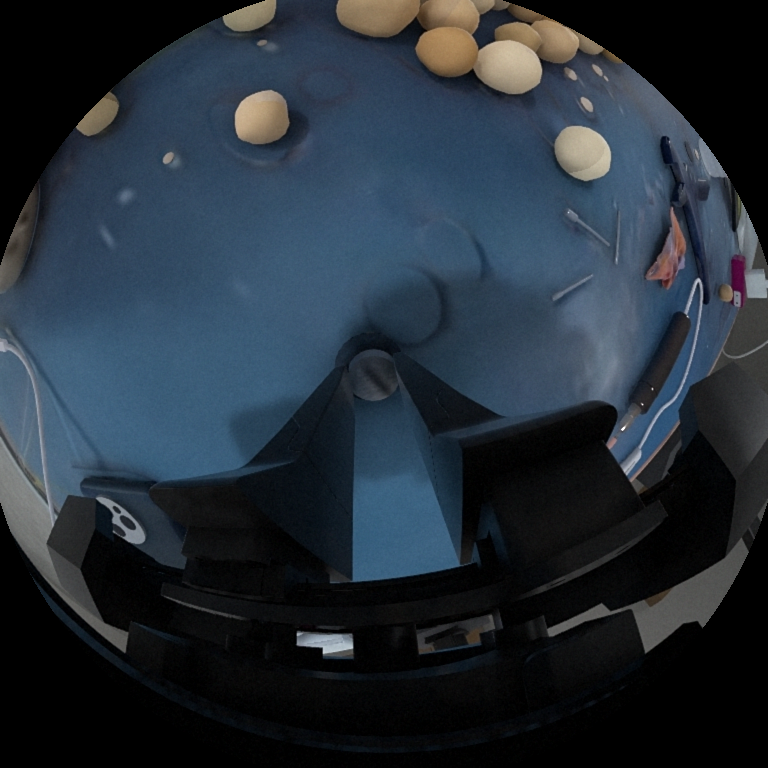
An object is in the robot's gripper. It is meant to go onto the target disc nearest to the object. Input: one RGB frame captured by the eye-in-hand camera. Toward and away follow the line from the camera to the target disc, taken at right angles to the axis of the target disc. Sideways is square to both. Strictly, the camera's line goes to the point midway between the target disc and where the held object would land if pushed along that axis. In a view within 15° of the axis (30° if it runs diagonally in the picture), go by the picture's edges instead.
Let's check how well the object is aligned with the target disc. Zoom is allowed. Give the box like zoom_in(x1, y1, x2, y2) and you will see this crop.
zoom_in(320, 290, 460, 430)
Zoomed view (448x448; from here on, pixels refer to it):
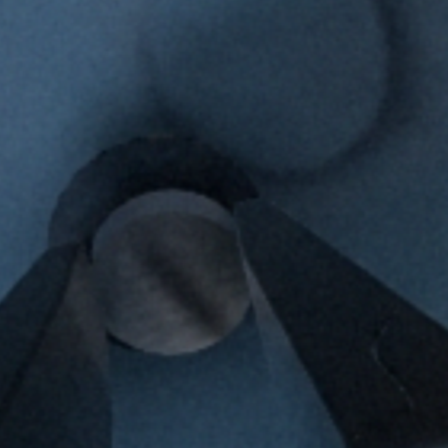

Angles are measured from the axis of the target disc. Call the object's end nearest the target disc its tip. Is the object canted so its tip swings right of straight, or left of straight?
Right

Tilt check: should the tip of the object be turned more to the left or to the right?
left

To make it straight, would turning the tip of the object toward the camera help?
No

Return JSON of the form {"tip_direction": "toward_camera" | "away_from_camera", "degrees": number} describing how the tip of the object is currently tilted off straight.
{"tip_direction": "toward_camera", "degrees": 6}
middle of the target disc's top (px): (160, 248)
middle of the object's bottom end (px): (170, 262)
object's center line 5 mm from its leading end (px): (171, 282)
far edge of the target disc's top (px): (203, 340)
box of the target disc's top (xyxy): [47, 137, 269, 351]
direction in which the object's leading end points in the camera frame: [-0.06, -0.52, 0.85]
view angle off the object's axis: 29°
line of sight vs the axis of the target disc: 20°
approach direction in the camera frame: [-0.19, -0.37, 0.91]
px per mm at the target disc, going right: 7.6
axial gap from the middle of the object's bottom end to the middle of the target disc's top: 5.7 mm
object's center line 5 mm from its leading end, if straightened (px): (176, 275)
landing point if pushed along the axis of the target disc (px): (163, 248)
